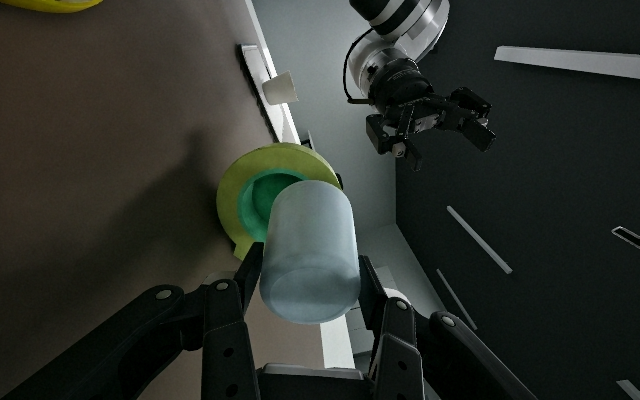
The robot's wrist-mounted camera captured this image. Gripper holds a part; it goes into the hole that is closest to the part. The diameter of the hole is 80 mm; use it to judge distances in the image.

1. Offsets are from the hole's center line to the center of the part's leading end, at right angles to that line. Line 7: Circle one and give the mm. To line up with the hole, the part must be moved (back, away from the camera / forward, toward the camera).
Back, away from the camera, 7.2 mm
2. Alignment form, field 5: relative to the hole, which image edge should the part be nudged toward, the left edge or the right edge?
Left edge
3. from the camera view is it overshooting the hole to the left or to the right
to the right
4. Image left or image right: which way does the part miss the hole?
Image right
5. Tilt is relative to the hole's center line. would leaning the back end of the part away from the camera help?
no
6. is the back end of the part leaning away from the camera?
yes
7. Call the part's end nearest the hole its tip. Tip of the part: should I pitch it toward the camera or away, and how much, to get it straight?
Away, 4.7°
